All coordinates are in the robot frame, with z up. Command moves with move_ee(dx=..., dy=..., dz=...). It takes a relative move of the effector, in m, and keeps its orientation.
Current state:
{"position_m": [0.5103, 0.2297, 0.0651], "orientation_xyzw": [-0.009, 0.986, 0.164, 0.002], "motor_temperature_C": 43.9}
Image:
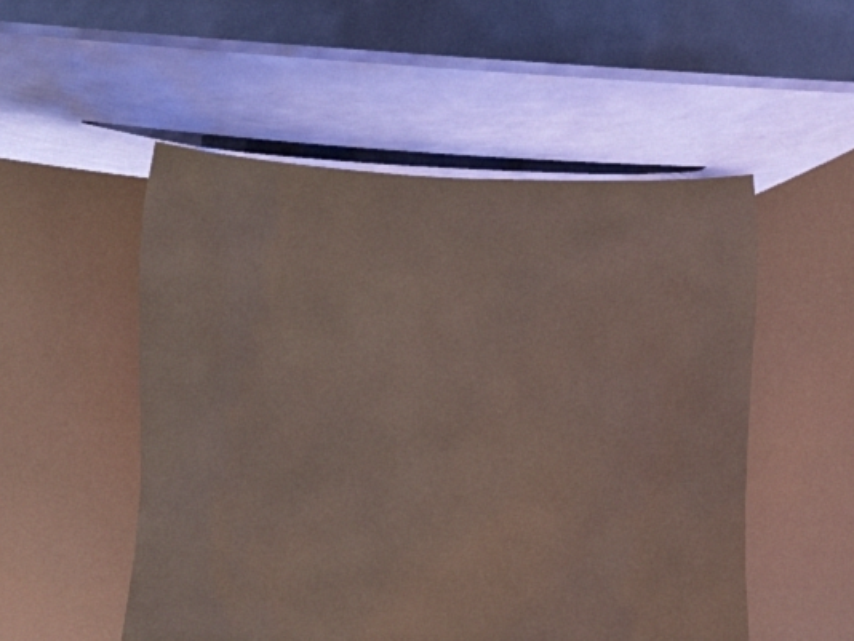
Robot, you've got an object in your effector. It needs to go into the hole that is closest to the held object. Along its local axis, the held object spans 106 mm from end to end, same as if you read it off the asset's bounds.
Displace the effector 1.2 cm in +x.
move_ee(dx=0.0120, dy=0.0000, dz=0.0000)
